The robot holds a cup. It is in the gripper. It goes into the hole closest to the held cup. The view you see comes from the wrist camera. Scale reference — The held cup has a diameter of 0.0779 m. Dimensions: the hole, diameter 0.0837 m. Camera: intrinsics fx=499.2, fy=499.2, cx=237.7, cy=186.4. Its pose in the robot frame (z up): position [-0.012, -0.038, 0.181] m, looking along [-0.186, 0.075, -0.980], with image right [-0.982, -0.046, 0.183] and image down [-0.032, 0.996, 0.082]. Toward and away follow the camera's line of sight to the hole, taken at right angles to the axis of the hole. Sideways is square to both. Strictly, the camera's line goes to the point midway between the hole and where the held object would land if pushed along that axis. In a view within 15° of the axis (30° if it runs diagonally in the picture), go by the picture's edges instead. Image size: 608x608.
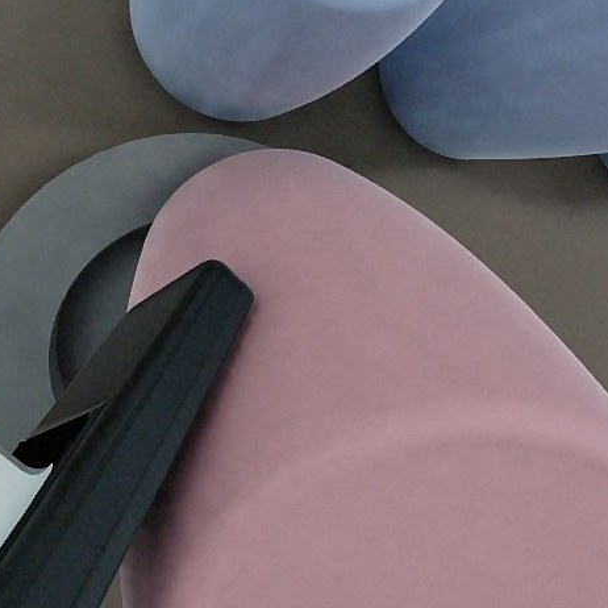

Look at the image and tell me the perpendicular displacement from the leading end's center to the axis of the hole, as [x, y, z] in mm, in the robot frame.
[21.3, 23.5, 0.0]
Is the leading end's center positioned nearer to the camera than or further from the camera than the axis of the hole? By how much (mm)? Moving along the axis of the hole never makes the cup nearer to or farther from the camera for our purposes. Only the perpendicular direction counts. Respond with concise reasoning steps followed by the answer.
Leading end at (273, 282), hole at (195, 353)
Gap along the axis ≈ 6.6 mm
Pushed straight in, it lands at (268, 276)
Its miss has a component of 32.6 px nearer to the camera
Scale that way ≈ 3.15 px/mm
Offset = 32.6 / 3.15 = 10.3 mm
Answer: 10.3 mm nearer
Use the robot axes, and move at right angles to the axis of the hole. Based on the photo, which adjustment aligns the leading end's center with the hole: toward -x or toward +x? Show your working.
Move to the right ≈ -30.0 mm, along [-0.88, -0.48, 0.00]
Move further from the camera ≈ 10.3 mm, along [-0.48, 0.88, 0.00]
x: -30.0 × -0.88 + 10.3 × -0.48 = 21.5 mm
Answer: +x
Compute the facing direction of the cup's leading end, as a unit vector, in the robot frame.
[-0.11, -0.07, -0.99]
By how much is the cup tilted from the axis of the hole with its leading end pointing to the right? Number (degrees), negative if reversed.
7
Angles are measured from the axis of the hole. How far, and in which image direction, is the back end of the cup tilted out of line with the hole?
7° to the left
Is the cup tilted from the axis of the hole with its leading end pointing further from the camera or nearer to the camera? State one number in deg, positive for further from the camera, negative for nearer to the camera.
-1
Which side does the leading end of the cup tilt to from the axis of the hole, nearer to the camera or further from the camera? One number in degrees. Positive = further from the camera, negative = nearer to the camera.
-1
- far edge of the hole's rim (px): (255, 465)
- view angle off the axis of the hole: 24°
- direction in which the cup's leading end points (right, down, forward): [-0.07, -0.15, 0.99]
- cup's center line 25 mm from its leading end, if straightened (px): (299, 309)
